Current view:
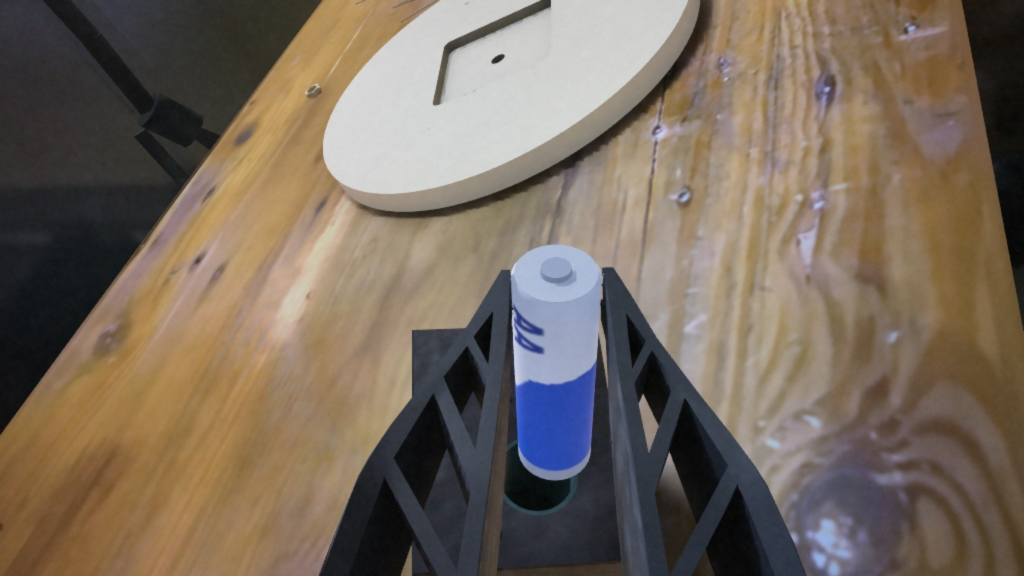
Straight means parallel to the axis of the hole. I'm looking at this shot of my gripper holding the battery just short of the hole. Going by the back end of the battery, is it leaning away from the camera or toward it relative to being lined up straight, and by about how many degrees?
Away from the camera, 9.1°
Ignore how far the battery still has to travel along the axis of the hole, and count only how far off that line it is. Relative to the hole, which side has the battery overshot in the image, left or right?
Right
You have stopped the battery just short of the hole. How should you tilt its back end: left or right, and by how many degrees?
Right, 6.7°
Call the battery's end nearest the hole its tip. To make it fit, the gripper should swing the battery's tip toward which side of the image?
Left
